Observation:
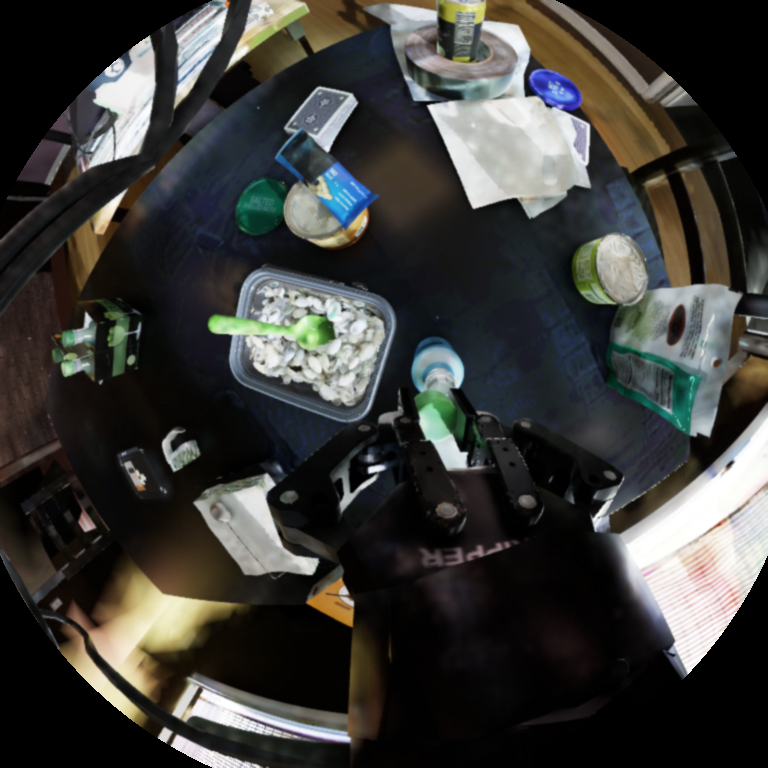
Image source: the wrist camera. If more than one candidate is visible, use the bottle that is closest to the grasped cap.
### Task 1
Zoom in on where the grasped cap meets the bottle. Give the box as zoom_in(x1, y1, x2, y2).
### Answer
zoom_in(380, 350, 480, 450)
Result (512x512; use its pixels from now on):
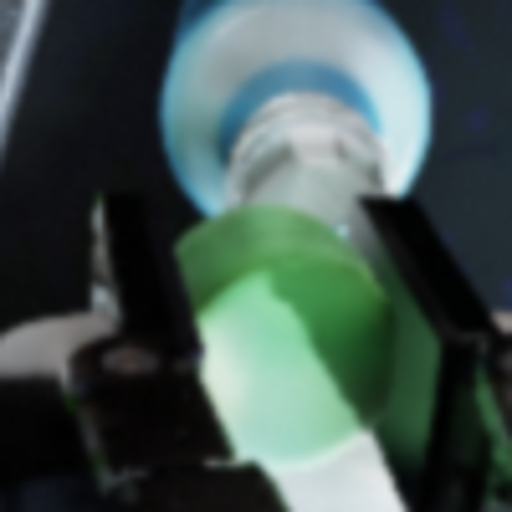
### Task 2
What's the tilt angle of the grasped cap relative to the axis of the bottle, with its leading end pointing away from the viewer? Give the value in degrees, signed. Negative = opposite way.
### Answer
-2
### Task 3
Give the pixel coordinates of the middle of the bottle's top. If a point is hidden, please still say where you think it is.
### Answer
(317, 229)
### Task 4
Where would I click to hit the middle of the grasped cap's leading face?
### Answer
(257, 306)
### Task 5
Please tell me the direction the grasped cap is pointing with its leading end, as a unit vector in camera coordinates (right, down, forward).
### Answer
[-0.03, -0.27, 0.96]
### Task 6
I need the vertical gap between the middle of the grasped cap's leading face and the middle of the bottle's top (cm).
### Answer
2.90
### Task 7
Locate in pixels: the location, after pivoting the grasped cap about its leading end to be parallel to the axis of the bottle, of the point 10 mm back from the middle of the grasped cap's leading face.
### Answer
(259, 337)
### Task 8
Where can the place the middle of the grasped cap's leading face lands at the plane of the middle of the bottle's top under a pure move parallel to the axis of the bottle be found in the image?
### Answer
(254, 231)
